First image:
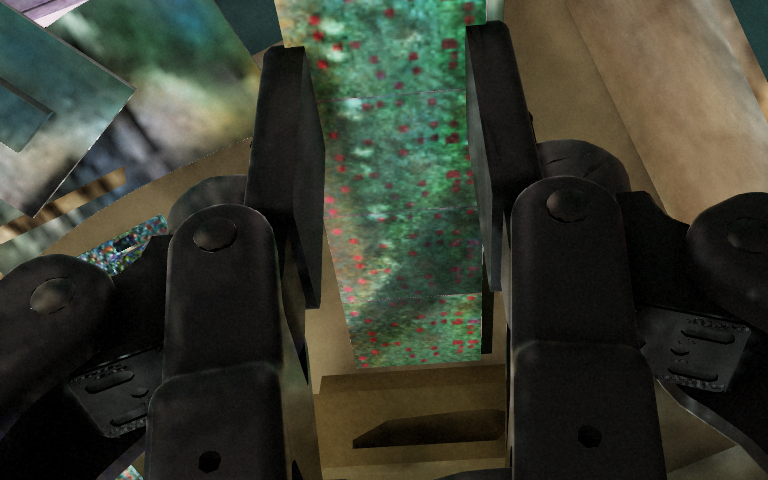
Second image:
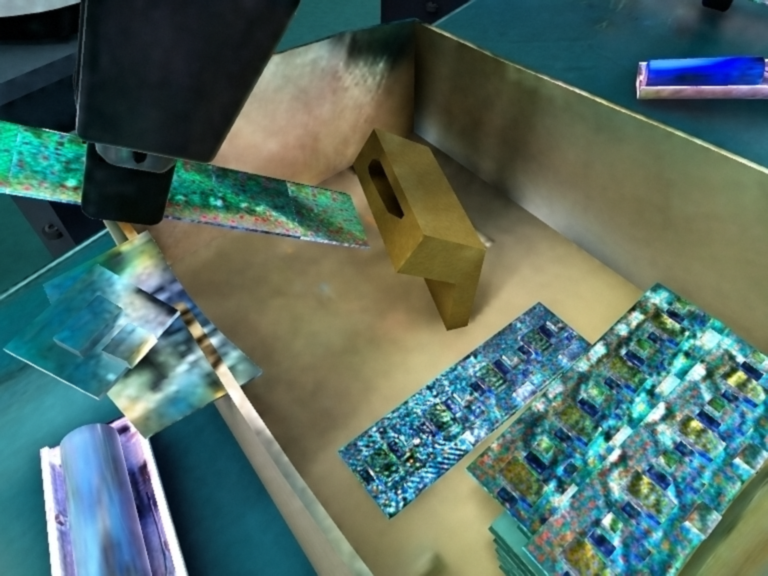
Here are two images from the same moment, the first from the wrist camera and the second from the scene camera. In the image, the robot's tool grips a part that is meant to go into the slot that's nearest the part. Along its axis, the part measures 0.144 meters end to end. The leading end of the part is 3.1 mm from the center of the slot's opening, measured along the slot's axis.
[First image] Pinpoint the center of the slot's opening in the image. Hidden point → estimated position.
[430, 428]
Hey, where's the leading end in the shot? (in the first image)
[424, 357]
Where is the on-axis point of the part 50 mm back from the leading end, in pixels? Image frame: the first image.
[411, 226]
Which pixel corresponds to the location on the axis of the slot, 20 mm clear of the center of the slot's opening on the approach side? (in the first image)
[427, 391]
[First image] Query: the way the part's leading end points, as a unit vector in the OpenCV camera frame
[0.09, 0.64, 0.76]
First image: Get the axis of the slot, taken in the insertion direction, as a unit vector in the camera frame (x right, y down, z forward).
[0.08, 0.60, 0.80]
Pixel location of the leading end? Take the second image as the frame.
[356, 220]
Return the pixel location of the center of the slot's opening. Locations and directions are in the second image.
[384, 190]
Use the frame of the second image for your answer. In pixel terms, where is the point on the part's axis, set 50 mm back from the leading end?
[233, 198]
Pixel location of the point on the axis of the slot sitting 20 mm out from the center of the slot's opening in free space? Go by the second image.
[339, 177]
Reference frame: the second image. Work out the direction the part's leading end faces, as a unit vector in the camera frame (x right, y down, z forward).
[0.84, 0.09, 0.53]
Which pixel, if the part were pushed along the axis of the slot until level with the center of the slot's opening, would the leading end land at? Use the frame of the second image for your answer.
[363, 222]
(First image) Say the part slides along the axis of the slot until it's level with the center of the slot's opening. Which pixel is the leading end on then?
[424, 363]
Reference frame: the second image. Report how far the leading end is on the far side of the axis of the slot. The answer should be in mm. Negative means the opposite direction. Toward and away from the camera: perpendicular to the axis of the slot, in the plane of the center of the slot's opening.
+9.5
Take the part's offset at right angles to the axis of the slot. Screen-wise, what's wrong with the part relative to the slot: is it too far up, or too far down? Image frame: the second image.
It's too far down on the screen.
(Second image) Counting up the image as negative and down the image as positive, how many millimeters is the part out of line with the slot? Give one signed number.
+14.4 mm
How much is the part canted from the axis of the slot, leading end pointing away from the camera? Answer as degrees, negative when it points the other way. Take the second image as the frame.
-1
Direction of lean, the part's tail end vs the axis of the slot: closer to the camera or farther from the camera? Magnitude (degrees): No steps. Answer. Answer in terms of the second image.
Farther, 1°
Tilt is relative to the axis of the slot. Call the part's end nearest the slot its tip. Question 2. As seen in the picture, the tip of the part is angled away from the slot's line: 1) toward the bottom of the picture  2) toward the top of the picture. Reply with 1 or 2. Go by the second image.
2
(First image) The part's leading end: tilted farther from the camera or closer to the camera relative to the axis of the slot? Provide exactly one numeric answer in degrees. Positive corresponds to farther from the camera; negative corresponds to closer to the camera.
-3
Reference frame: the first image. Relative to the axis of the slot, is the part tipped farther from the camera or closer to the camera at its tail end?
Farther
